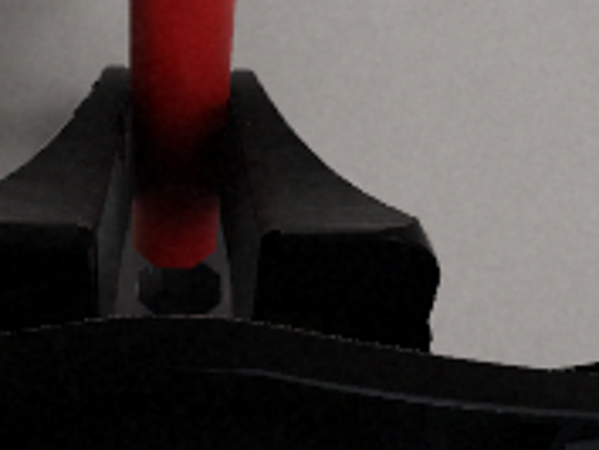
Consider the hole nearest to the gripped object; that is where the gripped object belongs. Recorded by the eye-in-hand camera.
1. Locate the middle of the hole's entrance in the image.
(179, 287)
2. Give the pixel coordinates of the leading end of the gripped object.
(174, 239)
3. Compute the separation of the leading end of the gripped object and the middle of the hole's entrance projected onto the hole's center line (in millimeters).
20
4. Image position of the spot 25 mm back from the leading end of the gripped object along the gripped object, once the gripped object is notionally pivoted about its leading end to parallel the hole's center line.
(179, 157)
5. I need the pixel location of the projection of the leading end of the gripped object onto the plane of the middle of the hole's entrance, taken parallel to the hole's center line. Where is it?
(170, 295)
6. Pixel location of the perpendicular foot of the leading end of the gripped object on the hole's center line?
(183, 231)
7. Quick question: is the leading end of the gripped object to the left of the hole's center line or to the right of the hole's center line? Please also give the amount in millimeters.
2 mm left
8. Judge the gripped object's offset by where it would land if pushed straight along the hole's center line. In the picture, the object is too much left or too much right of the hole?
Too much left
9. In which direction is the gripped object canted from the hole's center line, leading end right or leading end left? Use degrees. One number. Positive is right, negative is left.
1
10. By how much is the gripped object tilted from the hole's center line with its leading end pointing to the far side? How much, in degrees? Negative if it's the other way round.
2
